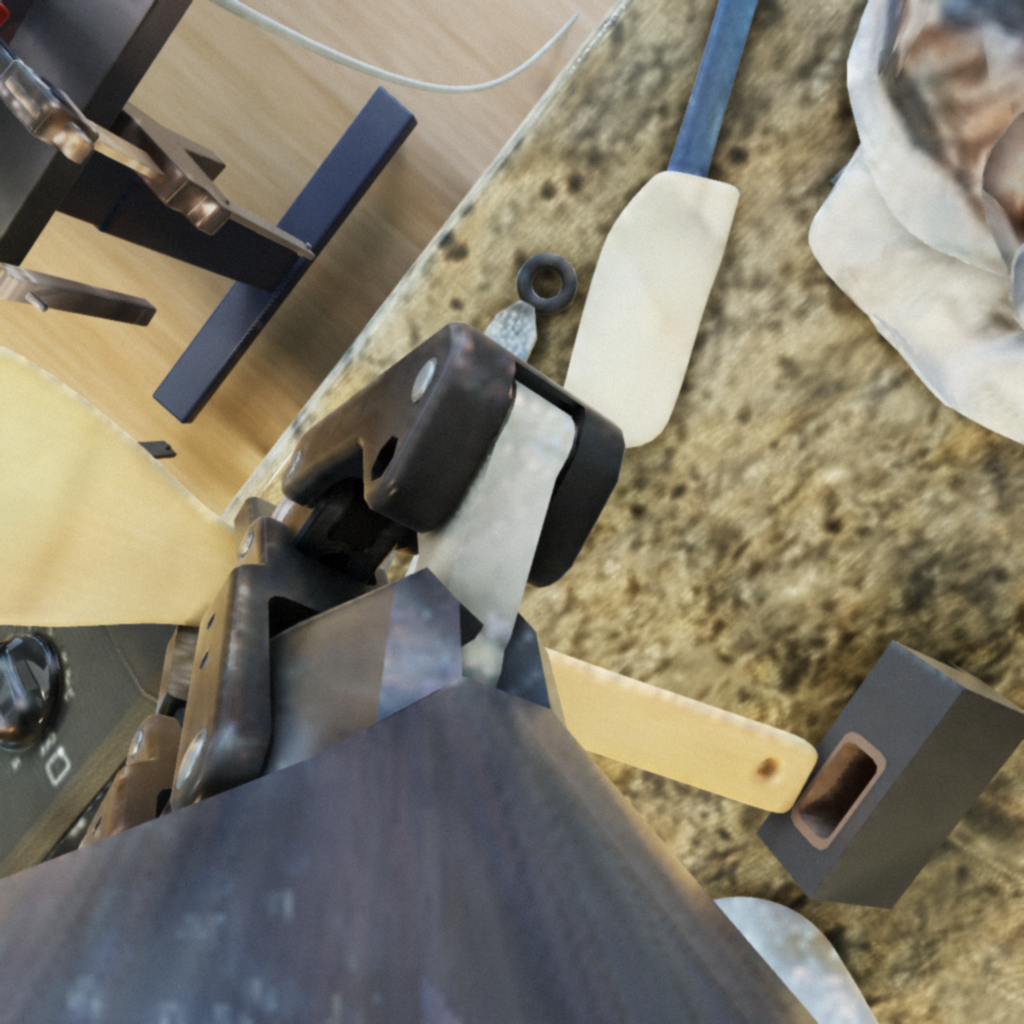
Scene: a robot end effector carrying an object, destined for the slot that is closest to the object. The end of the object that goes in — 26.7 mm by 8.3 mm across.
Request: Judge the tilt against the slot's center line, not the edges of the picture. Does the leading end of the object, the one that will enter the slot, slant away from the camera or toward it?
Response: toward

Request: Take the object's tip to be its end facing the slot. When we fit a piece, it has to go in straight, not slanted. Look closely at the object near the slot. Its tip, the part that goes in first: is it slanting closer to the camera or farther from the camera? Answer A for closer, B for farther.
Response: A

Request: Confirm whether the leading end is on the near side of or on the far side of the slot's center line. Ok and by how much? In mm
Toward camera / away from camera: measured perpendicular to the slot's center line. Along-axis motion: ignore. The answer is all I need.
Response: Far side, 12.7 mm

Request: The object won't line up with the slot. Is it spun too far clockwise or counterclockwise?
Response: It's spun 7° too far counterclockwise.
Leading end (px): (798, 778)
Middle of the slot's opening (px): (836, 790)
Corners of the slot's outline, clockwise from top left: (848, 737), (881, 766), (824, 844), (794, 812)
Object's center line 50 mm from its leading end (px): (689, 741)
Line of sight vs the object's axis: 41 deg
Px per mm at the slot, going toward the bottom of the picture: 3.2
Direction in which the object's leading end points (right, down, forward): [0.85, 0.38, 0.37]
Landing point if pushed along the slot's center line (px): (802, 779)
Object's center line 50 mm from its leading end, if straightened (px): (699, 752)
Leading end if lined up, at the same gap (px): (832, 789)
